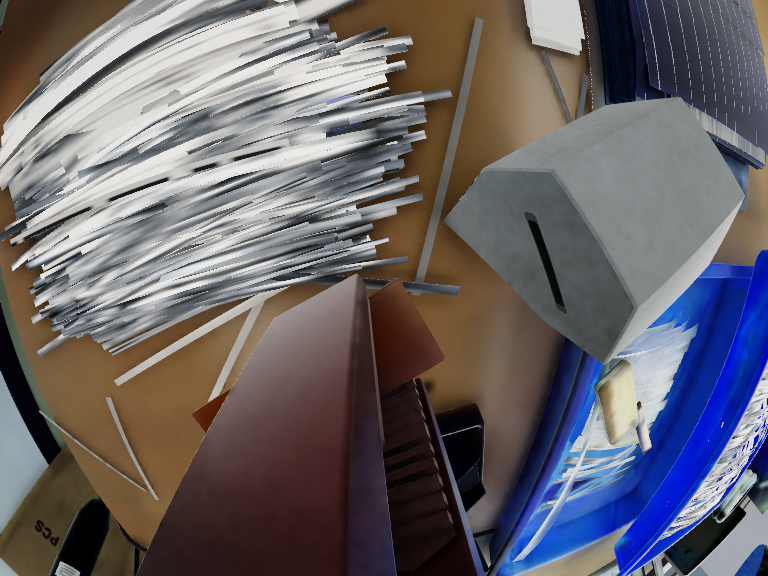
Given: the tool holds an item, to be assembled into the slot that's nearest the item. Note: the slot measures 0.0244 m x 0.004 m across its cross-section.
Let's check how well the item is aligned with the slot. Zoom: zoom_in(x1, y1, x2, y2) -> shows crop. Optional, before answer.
zoom_in(310, 90, 610, 390)
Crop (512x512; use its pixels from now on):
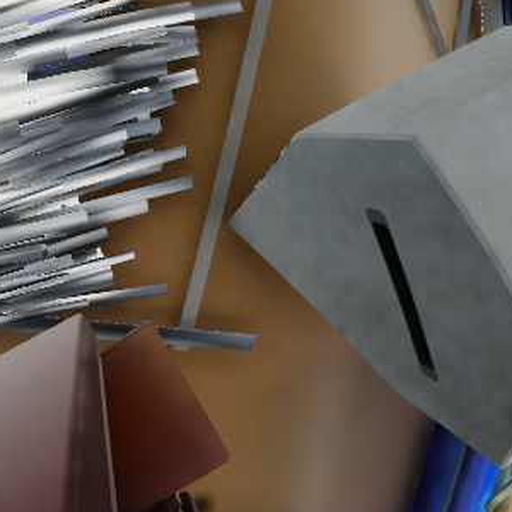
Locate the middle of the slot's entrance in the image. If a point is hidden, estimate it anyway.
(405, 299)
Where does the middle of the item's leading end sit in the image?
(193, 390)
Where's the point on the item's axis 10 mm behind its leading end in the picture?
(130, 429)
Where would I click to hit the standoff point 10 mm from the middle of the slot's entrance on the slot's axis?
(350, 336)
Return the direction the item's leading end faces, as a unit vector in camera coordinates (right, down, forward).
[0.85, -0.52, -0.01]
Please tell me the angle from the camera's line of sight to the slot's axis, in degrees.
65.8 deg
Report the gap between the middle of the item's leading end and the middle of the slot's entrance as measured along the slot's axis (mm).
32.2 mm
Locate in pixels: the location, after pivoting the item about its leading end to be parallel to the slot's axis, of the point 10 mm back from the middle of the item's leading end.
(129, 428)
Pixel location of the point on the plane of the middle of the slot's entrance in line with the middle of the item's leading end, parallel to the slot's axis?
(383, 271)
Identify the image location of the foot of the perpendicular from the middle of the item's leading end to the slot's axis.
(213, 423)
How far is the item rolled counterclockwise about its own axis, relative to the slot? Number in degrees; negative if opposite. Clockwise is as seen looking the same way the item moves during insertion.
10.4
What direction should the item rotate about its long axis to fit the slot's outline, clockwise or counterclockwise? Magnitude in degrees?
clockwise, 10.4 deg
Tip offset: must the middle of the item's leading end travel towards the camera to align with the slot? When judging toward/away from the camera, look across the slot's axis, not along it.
yes
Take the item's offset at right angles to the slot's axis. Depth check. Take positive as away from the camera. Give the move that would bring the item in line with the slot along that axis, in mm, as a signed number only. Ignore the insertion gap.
-1.5
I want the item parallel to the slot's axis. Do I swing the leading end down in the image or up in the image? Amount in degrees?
down, 0.5 deg
